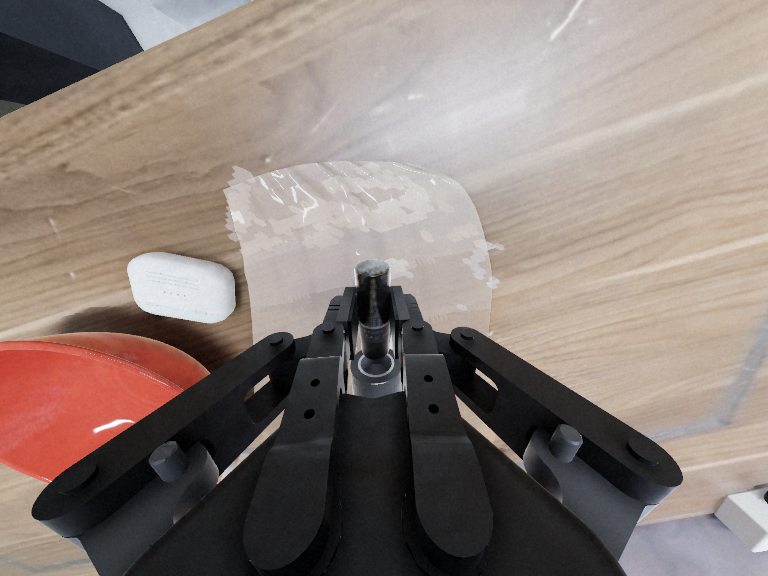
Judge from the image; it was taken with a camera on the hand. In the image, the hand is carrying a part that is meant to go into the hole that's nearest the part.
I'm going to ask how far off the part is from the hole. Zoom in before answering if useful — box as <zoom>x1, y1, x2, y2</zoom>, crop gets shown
<zoom>270, 260, 440, 430</zoom>
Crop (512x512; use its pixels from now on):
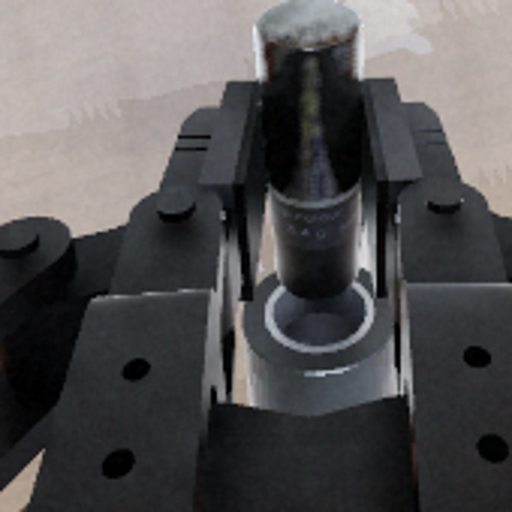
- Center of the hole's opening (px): [319, 310]
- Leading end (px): [317, 269]
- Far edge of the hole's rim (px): [318, 277]
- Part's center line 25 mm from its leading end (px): [314, 183]
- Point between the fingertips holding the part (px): [313, 140]
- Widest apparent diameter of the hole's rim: 94 px
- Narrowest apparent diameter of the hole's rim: 68 px
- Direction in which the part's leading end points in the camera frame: [0.00, 0.82, 0.57]
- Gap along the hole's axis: 7.6 mm
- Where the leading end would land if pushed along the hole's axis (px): [318, 295]

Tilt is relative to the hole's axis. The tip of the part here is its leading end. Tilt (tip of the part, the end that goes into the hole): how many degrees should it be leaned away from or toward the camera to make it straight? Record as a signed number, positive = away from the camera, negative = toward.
-9°

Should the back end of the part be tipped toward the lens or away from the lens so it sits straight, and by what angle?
Away from the lens, 9°

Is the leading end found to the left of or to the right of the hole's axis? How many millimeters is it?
0.1 mm left

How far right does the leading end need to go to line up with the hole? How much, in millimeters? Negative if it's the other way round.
0.1

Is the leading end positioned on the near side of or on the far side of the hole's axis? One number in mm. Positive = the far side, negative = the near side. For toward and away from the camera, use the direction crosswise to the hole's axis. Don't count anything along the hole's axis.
4.3

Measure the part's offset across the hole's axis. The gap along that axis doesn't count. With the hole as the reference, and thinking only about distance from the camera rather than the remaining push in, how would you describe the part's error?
Further from the camera than the target
